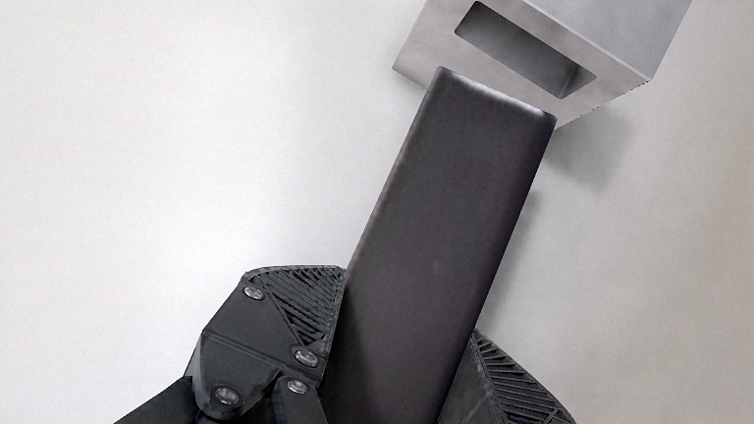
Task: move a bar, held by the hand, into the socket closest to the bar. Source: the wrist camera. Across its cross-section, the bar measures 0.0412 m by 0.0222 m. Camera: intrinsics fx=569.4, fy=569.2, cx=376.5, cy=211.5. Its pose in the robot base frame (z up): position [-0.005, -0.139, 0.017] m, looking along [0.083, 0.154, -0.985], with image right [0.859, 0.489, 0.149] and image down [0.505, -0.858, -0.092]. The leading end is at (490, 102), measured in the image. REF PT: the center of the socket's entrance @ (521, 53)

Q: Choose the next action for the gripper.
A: Swing the bar's back end 6° left, pivoting on its leading end. Twist it 7° clockwise, as seen from its back end. Move the bar 1.3 mm right and 11.1 mm closer to the camera. Then push it straight in.
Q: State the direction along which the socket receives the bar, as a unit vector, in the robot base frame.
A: [0.00, 1.00, 0.00]
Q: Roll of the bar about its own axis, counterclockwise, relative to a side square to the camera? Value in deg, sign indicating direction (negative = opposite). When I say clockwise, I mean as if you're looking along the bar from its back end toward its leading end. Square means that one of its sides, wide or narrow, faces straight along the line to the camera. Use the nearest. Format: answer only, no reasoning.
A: -5
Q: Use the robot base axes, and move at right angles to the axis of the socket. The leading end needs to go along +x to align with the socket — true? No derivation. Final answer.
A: No
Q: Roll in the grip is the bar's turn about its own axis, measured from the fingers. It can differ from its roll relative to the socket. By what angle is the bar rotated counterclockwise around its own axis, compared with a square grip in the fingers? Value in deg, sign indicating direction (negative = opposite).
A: 5
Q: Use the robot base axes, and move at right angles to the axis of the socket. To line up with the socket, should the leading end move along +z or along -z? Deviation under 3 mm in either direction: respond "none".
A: +z
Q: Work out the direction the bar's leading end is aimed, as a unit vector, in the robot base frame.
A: [-0.09, 1.00, -0.03]
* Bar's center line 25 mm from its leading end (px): (461, 169)
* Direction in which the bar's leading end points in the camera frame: [0.40, -0.90, 0.17]
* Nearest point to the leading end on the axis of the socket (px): (501, 91)
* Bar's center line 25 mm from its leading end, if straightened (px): (455, 166)
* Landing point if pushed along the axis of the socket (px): (510, 66)
